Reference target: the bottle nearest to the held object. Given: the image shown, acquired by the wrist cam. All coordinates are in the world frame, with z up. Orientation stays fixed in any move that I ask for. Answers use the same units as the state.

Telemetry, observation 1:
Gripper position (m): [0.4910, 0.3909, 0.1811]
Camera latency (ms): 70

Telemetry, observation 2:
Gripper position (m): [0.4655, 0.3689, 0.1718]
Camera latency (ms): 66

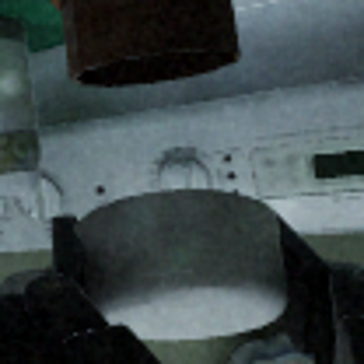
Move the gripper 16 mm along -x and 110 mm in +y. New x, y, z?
[0.4495, 0.4789, 0.1718]
